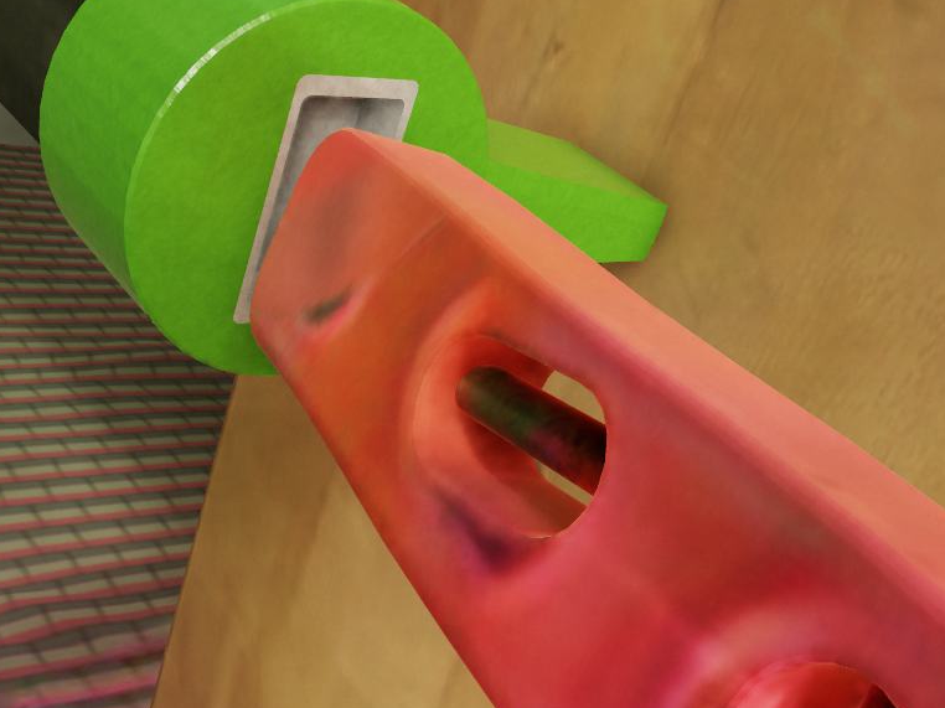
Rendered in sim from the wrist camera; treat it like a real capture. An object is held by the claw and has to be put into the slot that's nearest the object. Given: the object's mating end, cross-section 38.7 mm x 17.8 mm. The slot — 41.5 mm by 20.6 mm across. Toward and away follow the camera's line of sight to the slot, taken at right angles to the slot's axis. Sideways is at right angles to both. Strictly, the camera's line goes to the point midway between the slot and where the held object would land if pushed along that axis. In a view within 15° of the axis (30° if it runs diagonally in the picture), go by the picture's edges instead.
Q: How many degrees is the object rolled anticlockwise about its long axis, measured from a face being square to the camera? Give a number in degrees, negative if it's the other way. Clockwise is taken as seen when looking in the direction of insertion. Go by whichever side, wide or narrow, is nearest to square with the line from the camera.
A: +24
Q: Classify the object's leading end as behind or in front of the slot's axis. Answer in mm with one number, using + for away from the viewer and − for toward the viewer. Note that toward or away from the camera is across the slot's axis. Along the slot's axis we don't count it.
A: -10.1
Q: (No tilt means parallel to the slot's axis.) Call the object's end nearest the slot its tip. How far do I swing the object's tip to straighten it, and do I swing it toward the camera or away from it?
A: 13°, toward the camera
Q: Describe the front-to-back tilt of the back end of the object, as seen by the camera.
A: Leaning toward the camera
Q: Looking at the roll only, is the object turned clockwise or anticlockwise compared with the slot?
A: clockwise
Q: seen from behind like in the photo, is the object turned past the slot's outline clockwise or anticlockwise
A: clockwise
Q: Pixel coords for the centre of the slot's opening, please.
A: (325,203)
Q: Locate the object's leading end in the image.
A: (330,226)
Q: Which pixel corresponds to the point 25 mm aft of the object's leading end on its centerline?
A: (387,287)
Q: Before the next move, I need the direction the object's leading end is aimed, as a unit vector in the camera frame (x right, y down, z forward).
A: [-0.47, -0.49, 0.73]
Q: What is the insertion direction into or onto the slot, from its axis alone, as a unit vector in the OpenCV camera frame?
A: [-0.62, -0.56, 0.56]
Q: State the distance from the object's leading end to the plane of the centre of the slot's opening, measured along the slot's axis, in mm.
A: 16.3
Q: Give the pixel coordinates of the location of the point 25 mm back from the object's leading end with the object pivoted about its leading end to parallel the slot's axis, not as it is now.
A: (415,301)
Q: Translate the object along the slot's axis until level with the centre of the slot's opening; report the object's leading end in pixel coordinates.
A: (281,183)
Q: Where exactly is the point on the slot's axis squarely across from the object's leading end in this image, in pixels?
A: (374,246)
